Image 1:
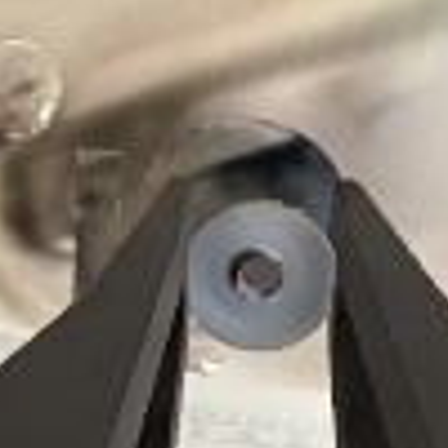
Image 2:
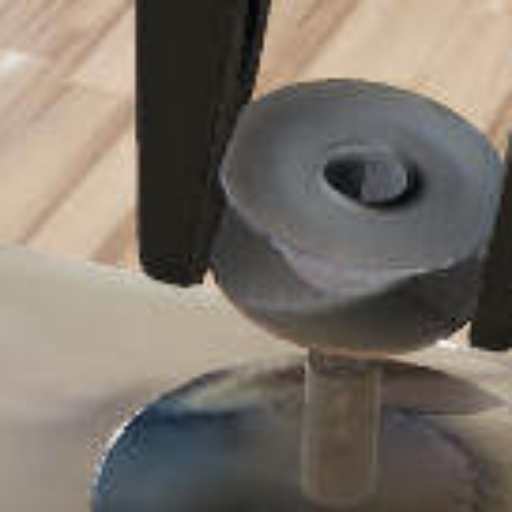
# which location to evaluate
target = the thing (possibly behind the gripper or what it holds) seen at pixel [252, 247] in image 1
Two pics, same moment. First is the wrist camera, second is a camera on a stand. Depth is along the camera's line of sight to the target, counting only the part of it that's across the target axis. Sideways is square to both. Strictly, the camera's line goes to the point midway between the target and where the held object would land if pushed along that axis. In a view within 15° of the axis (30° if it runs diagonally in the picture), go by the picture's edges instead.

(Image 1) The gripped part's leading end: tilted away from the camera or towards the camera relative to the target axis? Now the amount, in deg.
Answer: away, 11 degrees
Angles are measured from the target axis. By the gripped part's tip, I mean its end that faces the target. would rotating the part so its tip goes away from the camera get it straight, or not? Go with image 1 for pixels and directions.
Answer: no
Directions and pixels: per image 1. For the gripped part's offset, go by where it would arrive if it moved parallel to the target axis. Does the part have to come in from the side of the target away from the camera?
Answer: Yes
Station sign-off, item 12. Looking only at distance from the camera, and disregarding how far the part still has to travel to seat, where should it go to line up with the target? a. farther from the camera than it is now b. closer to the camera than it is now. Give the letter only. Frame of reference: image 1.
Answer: b
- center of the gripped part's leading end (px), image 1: (259, 269)
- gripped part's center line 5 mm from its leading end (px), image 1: (260, 274)
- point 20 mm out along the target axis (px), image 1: (270, 289)
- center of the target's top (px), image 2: (344, 358)
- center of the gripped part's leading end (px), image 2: (348, 257)
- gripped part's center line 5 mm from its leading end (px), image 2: (358, 207)
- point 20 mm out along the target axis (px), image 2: (355, 129)
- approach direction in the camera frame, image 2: [-0.11, 0.83, 0.55]
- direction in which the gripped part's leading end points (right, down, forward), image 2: [-0.22, 0.71, 0.66]
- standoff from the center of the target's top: 8.6 mm
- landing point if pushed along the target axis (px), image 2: (344, 352)
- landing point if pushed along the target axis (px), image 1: (252, 252)
